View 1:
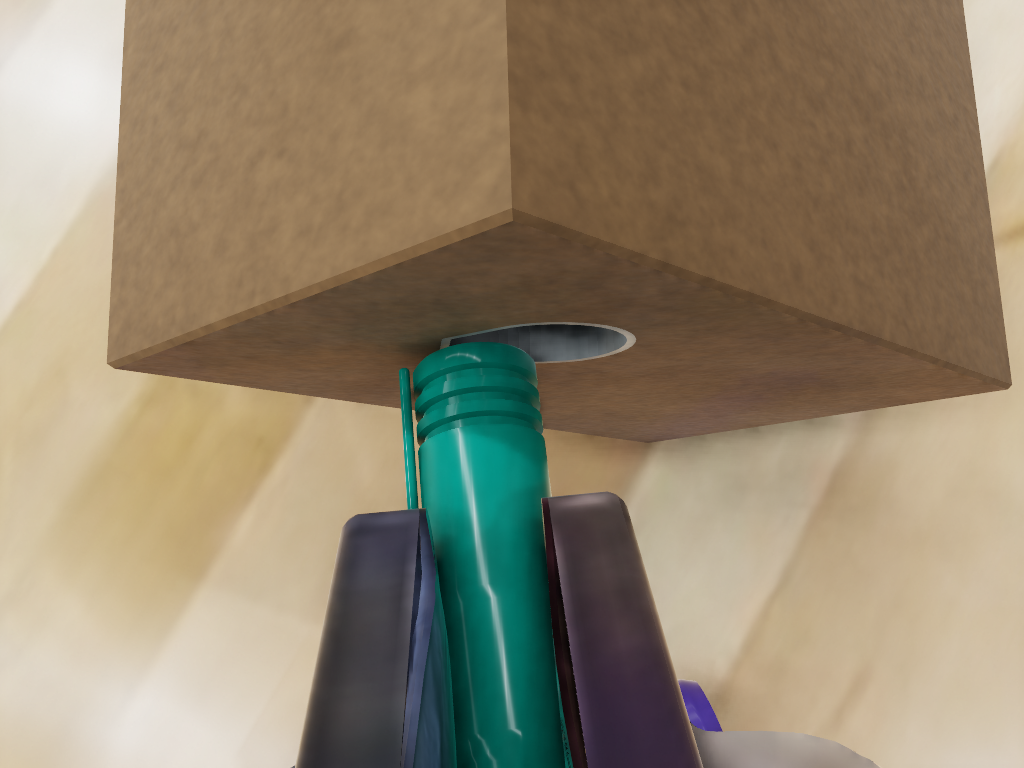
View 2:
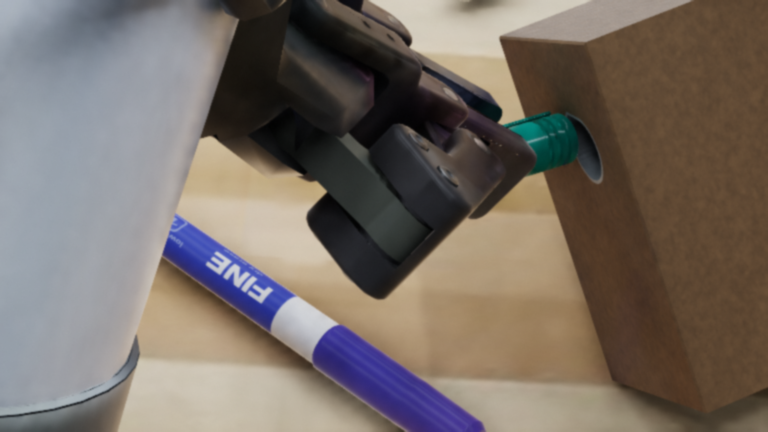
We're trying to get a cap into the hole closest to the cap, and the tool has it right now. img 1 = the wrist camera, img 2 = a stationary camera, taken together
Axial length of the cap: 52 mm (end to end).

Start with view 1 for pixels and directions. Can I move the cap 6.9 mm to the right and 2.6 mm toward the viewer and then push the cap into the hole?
No. Tilt the cap's rear end 4.9 degrees to the left and 12.8 degrees away from the viewer, pivoting on its leading end. Then make that move, and slide it straight in.
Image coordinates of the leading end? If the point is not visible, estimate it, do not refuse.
(466,368)
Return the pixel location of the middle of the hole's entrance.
(537,344)
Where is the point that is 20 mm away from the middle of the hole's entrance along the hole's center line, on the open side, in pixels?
(544,556)
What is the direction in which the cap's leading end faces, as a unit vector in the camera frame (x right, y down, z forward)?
[-0.11, -0.91, 0.41]
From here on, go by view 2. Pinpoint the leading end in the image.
(563,135)
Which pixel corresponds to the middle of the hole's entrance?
(583,146)
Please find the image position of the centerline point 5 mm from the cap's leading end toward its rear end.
(545,141)
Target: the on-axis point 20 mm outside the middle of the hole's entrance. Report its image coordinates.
(506,177)
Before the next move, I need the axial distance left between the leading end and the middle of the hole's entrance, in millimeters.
1.6
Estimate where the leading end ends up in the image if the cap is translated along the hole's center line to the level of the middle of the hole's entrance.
(569,133)
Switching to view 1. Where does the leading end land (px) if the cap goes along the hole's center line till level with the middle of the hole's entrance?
(465,352)
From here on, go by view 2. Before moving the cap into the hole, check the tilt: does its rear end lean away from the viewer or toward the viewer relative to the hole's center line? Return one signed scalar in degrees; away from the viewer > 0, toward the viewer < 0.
-13.3
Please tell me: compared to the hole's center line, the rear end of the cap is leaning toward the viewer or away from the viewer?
Toward
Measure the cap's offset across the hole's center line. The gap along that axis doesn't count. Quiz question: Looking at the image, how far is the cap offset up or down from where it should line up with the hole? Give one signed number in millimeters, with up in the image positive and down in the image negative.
+4.2 mm
